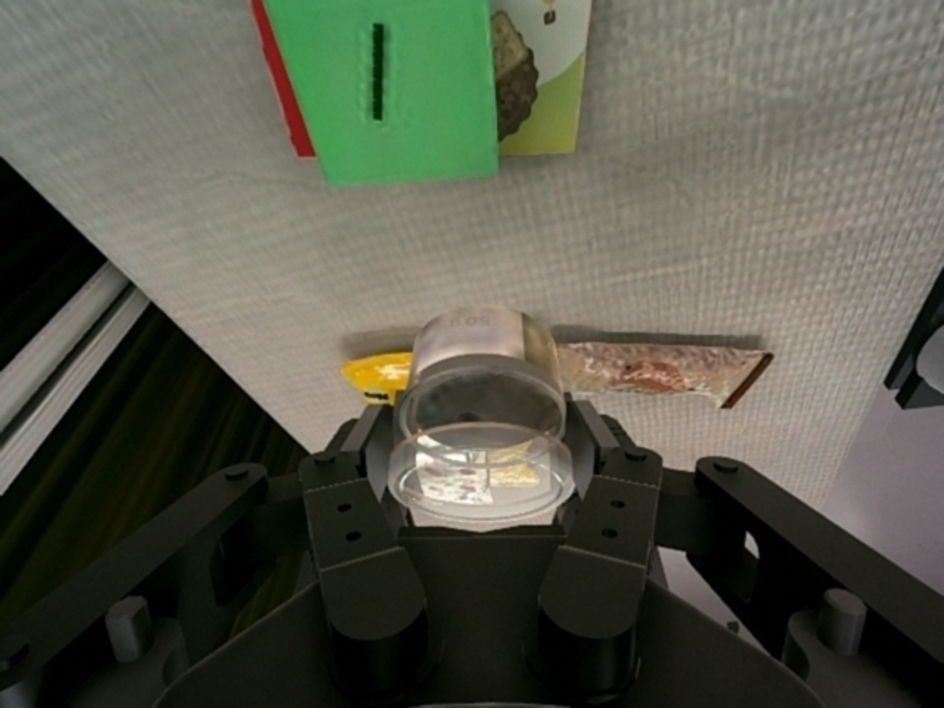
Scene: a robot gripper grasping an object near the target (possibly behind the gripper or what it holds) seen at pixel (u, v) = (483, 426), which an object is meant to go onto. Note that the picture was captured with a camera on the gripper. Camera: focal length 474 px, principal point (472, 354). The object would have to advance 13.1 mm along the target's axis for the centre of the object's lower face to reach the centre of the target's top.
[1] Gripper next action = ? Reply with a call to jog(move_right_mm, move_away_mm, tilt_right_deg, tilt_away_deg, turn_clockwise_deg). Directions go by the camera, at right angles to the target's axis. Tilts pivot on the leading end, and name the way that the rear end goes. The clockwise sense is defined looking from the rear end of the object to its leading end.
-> jog(0.6, -6.4, -1, -5, 0)
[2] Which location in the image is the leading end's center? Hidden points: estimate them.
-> (481, 469)
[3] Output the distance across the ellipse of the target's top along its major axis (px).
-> 170 px
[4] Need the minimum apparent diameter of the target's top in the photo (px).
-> 101 px
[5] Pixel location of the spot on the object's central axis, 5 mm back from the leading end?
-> (481, 483)
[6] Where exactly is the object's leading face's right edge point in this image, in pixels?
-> (574, 469)
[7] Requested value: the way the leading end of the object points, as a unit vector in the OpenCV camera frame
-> [0.01, -0.78, 0.63]
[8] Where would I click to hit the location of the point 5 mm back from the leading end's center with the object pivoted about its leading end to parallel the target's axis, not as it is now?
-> (481, 482)
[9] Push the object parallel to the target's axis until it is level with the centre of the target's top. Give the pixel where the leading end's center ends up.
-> (481, 436)
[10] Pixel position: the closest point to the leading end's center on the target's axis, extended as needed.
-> (483, 459)
